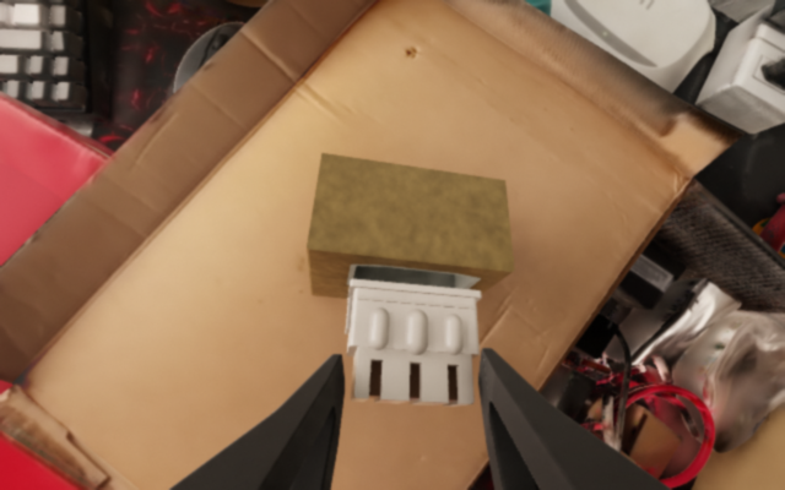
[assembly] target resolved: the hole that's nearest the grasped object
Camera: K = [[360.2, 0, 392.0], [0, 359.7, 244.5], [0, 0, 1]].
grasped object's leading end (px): (411, 294)
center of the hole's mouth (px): (410, 281)
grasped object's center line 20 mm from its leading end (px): (410, 353)
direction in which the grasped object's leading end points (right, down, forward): [0.04, -0.89, 0.45]
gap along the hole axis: 8.7 mm
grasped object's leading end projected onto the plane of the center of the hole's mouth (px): (411, 271)
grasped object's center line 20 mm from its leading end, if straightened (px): (409, 354)

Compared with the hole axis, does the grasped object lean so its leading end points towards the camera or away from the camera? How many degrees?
2 degrees away

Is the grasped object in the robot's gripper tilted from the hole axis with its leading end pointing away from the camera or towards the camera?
away

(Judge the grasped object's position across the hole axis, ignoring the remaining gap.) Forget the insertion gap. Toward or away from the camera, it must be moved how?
Away from the camera

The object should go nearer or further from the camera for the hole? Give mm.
Further, 11.7 mm.

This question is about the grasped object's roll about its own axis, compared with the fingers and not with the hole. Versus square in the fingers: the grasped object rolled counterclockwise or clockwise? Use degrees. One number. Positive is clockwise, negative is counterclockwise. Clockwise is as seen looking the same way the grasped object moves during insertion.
12

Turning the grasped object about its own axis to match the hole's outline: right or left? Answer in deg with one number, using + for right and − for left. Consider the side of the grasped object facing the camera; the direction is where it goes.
1

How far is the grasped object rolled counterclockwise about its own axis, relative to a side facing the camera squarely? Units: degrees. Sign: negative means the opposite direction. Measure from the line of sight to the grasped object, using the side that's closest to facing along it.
-11
